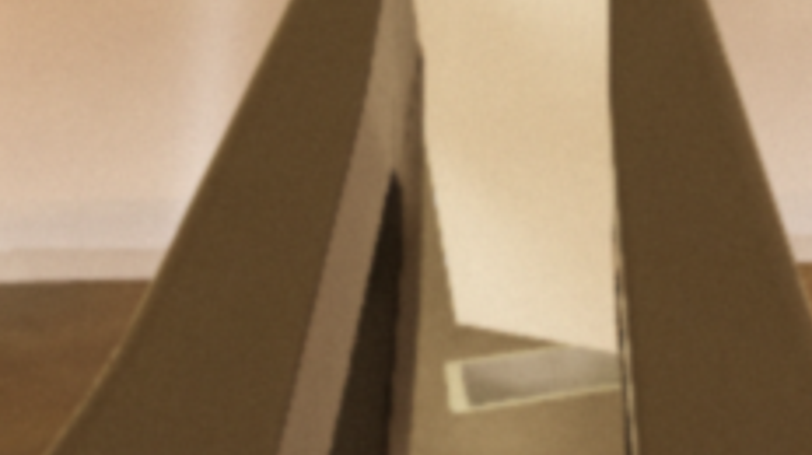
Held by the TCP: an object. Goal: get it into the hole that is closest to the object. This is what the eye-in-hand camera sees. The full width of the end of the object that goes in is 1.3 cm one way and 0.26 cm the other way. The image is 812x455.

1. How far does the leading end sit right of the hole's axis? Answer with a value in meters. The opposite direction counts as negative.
-0.0004
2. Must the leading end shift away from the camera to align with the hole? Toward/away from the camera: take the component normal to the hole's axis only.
no
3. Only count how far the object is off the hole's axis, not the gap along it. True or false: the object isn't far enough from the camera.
False
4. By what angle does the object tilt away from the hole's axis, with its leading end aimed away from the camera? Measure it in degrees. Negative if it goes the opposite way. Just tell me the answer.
-5
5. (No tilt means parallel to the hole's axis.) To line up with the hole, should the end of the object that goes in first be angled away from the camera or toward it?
away
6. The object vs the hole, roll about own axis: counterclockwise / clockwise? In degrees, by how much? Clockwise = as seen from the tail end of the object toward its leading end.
clockwise, 21°
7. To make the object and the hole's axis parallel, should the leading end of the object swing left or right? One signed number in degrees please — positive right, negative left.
0
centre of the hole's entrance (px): (552, 372)
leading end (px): (542, 324)
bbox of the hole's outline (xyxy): [459, 336, 647, 408]
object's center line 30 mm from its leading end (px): (516, 97)
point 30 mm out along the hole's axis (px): (533, 192)
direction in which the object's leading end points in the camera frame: [0.08, 0.68, 0.73]
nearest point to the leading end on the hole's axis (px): (551, 359)
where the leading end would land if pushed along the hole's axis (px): (544, 337)
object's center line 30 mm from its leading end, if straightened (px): (520, 133)
